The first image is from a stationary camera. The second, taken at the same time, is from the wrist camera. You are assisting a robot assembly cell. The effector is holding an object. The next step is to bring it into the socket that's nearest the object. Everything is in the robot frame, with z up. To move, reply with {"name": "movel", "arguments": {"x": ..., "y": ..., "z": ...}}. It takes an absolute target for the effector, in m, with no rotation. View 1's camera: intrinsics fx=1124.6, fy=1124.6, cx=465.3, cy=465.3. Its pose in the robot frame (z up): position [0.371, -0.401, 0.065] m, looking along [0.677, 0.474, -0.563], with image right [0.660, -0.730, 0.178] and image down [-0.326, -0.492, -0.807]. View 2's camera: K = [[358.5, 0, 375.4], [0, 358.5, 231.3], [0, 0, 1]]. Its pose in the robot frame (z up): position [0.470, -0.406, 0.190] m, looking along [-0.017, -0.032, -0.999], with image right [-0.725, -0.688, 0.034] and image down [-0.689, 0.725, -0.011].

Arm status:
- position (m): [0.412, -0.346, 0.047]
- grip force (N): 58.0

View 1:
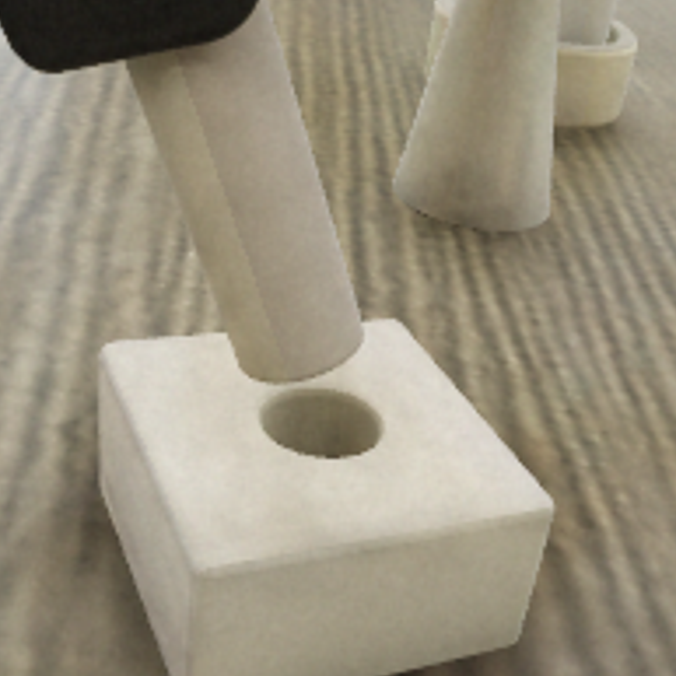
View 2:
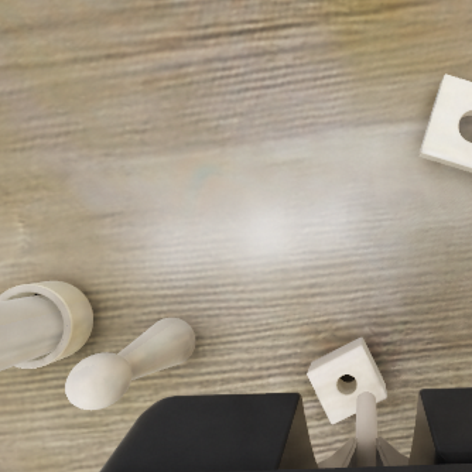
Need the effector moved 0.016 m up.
{"name": "movel", "arguments": {"x": 0.412, "y": -0.346, "z": 0.063}}
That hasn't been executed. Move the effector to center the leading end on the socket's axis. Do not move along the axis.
{"name": "movel", "arguments": {"x": 0.420, "y": -0.341, "z": 0.047}}
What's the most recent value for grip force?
58.0 N
